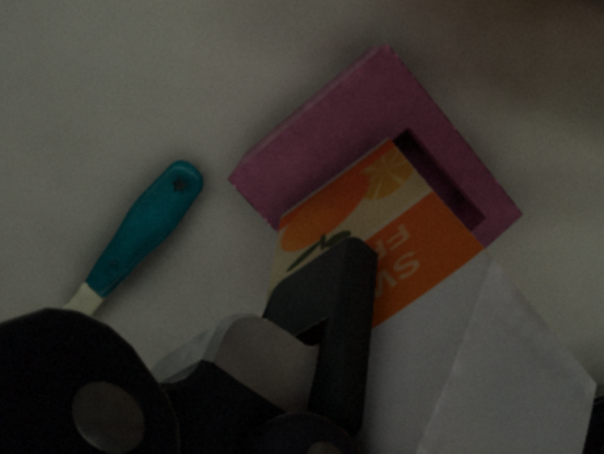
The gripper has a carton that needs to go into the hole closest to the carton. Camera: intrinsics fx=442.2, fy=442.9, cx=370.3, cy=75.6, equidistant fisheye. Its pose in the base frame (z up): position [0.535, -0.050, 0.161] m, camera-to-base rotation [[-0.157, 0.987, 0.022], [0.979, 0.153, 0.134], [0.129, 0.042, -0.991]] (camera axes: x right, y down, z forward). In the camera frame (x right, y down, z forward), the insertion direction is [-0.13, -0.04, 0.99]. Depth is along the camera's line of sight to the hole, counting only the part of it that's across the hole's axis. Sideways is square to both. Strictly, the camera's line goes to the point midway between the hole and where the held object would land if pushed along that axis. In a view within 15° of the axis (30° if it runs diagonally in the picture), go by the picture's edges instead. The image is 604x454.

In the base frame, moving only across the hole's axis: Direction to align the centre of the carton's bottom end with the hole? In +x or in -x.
-x
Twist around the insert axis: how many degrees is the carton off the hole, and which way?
2°, clockwise
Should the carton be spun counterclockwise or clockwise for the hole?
Counterclockwise
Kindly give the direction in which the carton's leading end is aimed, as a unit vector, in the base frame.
[-0.02, -0.01, -1.00]
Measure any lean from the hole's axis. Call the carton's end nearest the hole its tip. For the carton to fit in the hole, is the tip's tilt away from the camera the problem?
No
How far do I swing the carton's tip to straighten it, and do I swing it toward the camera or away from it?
2°, away from the camera
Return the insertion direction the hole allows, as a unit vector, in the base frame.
[0.00, 0.00, -1.00]
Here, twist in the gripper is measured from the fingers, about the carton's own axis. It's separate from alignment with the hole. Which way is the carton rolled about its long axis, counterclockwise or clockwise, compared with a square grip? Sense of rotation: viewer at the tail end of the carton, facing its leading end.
clockwise
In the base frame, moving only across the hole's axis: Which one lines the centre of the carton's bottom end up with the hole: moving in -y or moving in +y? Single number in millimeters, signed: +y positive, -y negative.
7.2
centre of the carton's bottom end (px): (373, 222)
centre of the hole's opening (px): (397, 218)
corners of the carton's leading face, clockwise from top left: (280, 215), (387, 133), (460, 225), (360, 299)
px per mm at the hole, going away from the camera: 3.0
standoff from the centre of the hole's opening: 1.1 mm
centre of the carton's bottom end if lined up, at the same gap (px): (397, 219)
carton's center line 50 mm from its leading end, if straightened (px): (408, 312)
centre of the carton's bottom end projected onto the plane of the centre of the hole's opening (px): (373, 221)
